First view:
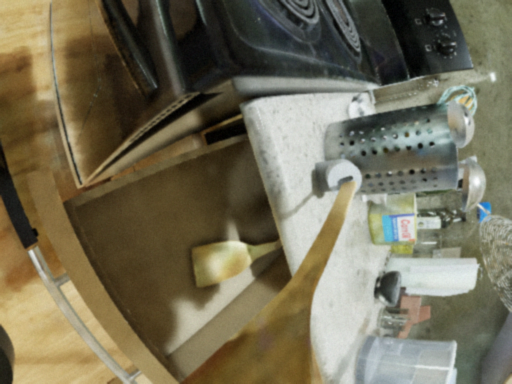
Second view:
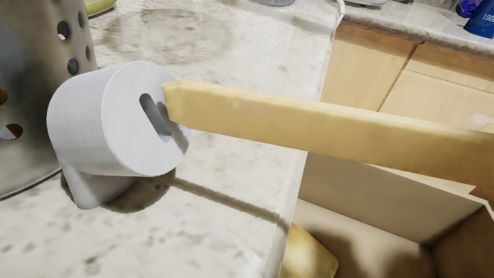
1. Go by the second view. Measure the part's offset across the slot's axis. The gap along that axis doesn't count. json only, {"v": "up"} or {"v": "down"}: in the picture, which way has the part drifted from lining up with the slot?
{"v": "up"}
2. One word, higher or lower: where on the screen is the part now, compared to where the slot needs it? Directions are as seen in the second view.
higher
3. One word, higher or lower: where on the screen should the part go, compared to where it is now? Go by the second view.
lower
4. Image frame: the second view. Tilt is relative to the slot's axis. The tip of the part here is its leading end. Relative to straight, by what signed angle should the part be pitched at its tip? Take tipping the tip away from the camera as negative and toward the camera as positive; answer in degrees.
-8°
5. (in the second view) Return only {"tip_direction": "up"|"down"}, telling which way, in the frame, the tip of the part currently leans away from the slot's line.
{"tip_direction": "up"}
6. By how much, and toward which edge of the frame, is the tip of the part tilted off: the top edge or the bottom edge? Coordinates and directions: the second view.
16° toward the top edge
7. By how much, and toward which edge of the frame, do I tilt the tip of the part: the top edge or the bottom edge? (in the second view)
16° toward the bottom edge
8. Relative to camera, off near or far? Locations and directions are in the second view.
Far
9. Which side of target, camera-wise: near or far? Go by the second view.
Far.
